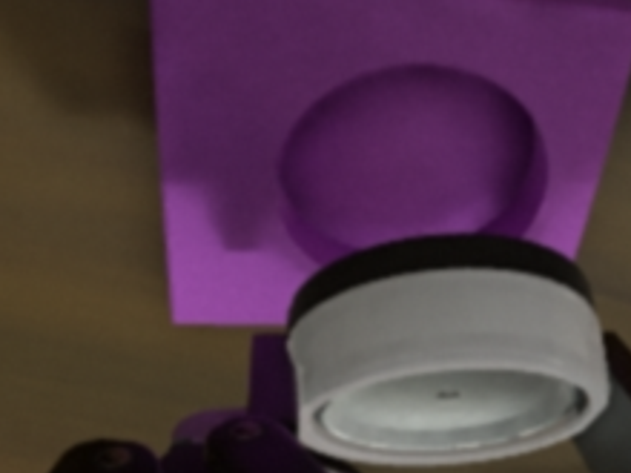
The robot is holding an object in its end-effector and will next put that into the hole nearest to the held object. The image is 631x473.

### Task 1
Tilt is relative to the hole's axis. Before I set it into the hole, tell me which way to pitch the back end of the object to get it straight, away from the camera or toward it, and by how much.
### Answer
Toward the camera by 21°
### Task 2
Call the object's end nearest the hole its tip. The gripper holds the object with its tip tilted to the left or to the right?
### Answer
The tip is tilted to the right.
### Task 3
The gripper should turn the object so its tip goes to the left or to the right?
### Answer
So the tip goes to the left.
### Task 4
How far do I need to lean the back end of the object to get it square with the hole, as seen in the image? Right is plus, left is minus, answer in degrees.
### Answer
5°
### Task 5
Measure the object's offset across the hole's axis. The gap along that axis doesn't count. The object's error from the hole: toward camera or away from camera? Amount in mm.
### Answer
Away from camera, 2.7 mm.
